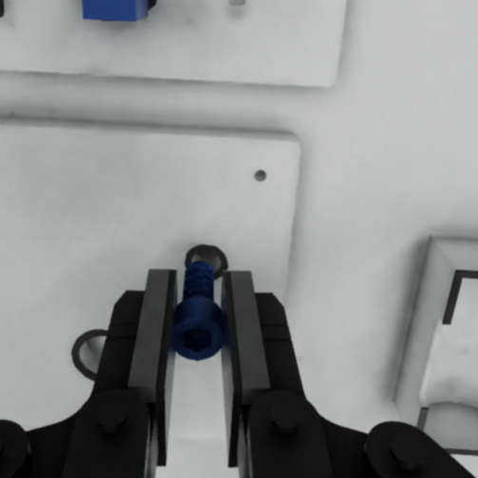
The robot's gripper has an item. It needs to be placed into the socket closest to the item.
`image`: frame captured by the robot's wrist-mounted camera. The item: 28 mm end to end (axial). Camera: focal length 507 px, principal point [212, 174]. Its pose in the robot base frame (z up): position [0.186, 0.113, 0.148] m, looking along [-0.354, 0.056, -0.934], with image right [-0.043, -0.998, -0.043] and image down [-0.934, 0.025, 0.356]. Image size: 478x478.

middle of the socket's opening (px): [206, 263]
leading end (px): [199, 272]
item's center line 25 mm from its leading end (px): [198, 330]
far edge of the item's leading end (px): [197, 284]
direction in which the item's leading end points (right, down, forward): [-0.02, -0.38, 0.93]
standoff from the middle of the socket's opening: 8 mm
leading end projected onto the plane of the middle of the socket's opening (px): [201, 258]
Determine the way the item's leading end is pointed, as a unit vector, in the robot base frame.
[0.02, 0.06, -1.00]
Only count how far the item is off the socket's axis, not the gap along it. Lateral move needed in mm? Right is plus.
2 mm
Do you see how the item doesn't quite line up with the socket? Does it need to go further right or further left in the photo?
It needs to go further right.
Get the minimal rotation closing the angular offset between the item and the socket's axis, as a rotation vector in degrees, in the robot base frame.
[-3, 1, 0]
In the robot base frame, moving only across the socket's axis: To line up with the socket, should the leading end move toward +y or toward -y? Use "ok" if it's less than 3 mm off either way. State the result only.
ok
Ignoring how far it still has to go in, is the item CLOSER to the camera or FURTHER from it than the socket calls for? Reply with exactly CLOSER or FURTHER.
CLOSER
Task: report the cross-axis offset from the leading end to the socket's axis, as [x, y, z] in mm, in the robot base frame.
[-1.7, -1.4, 0.0]
